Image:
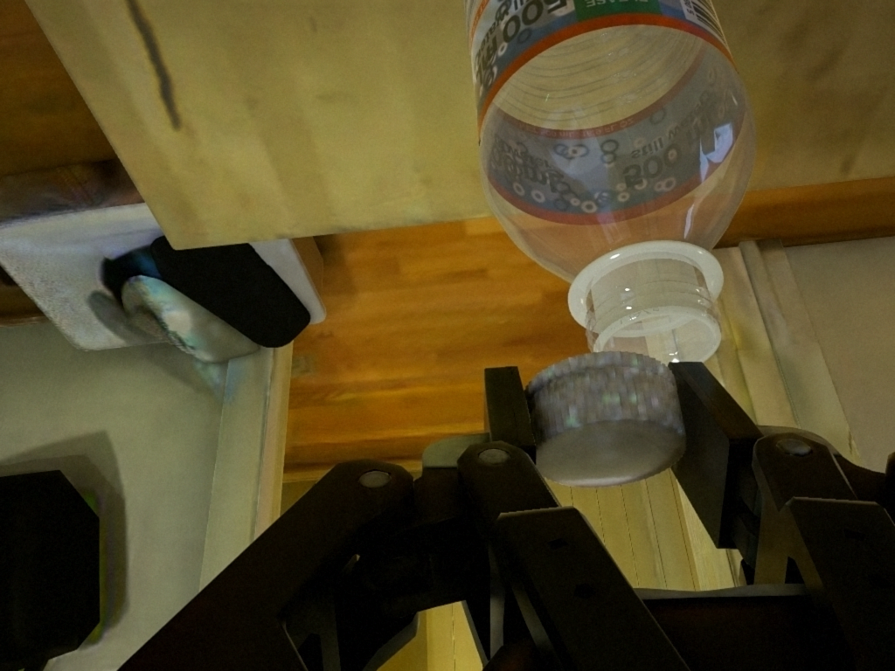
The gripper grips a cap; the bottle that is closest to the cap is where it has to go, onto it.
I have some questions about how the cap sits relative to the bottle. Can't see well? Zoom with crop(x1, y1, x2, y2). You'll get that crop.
crop(390, 220, 760, 590)
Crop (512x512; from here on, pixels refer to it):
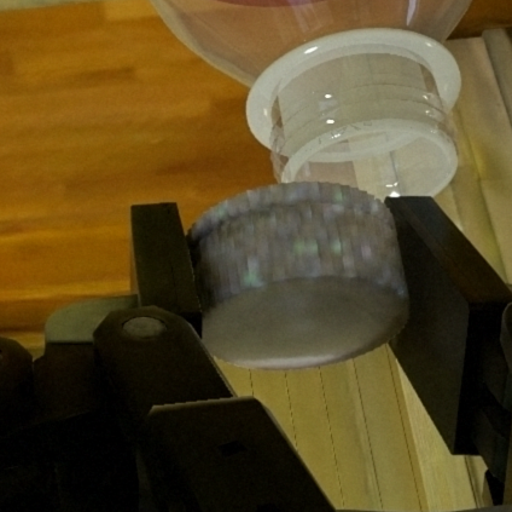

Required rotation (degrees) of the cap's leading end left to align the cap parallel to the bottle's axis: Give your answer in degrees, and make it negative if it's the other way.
0

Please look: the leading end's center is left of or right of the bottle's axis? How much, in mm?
13.1 mm left

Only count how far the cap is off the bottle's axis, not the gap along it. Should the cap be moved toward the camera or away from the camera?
toward the camera
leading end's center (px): (287, 237)
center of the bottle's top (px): (369, 177)
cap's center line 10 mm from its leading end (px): (297, 298)
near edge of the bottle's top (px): (363, 129)
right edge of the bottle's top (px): (459, 161)
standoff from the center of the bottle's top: 6.2 mm
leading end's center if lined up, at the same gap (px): (377, 214)
